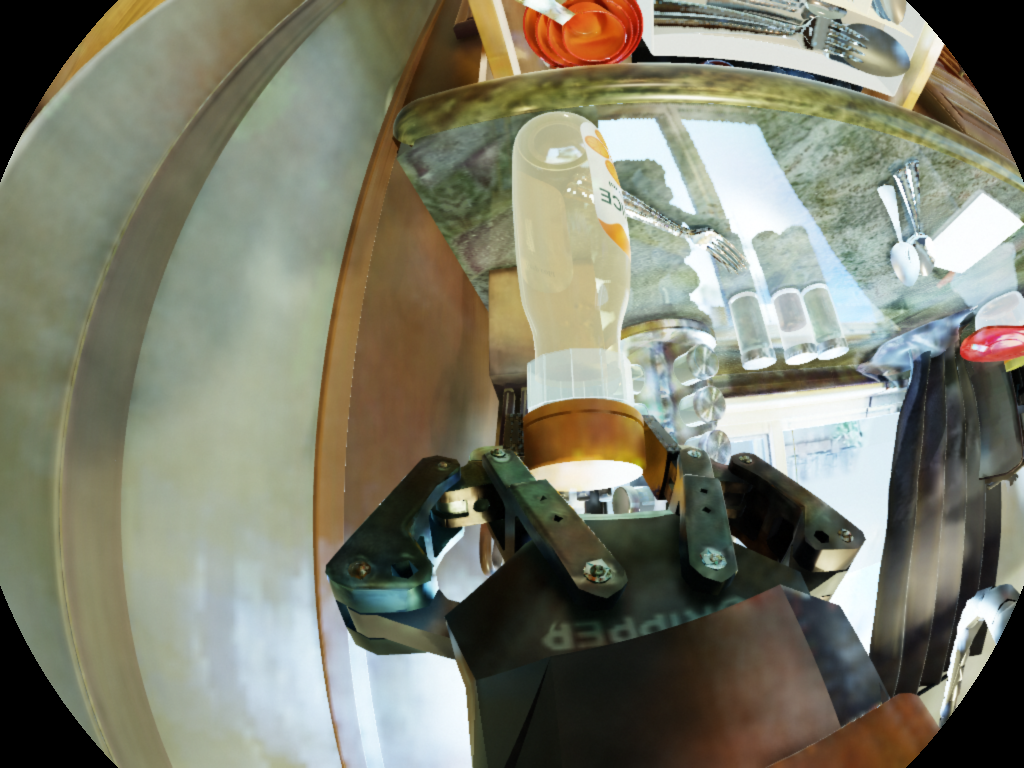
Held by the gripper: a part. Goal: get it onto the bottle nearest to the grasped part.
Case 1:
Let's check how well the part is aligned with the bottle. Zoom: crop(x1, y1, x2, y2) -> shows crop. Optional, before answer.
crop(450, 320, 660, 530)
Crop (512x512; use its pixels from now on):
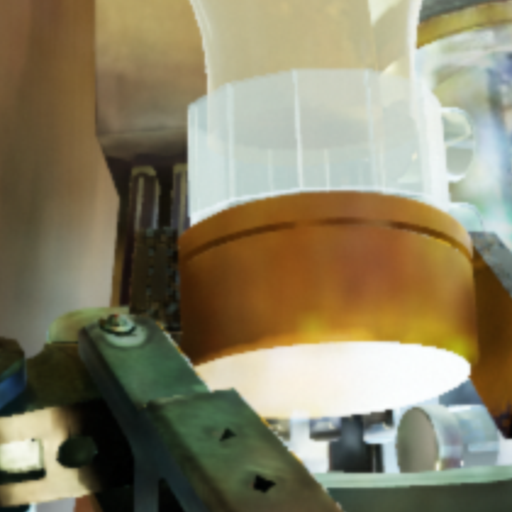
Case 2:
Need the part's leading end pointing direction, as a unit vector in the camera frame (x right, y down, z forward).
[0.03, -0.87, 0.49]
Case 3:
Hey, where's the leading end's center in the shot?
(319, 256)
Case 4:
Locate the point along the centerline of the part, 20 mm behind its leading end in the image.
(324, 364)
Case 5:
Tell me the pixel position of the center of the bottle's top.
(318, 220)
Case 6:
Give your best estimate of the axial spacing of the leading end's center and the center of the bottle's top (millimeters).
7.1 mm
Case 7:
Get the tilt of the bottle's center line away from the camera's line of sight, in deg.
78 degrees
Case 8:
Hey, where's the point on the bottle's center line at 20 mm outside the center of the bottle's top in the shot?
(323, 330)
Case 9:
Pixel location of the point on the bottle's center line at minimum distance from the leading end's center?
(320, 259)
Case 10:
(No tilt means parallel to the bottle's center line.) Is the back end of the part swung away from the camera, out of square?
No
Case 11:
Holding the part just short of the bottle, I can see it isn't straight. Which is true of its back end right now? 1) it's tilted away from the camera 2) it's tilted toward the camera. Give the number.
2
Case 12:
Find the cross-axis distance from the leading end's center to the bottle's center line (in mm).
2.5 mm
